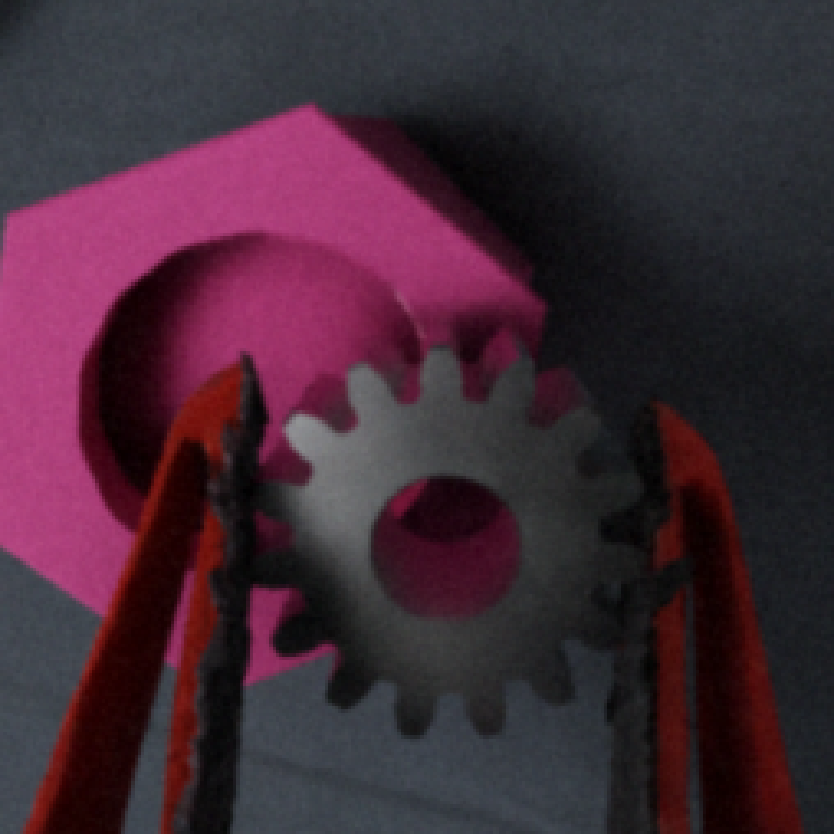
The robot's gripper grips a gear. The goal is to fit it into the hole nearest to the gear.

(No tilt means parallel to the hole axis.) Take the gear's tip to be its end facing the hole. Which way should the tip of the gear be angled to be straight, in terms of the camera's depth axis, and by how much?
Toward the camera, 4.0°
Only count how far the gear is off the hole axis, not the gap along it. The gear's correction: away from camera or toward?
Toward the camera.
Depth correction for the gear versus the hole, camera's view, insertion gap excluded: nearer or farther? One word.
nearer
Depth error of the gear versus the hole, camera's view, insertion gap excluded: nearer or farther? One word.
farther
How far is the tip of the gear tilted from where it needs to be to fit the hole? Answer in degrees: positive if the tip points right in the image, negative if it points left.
+8.1°
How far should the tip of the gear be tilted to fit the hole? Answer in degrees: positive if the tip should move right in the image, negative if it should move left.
-8.1°
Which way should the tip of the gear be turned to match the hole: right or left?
Left
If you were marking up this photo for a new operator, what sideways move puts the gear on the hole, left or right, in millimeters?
Left, 20.0 mm
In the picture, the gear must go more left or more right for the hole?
More left
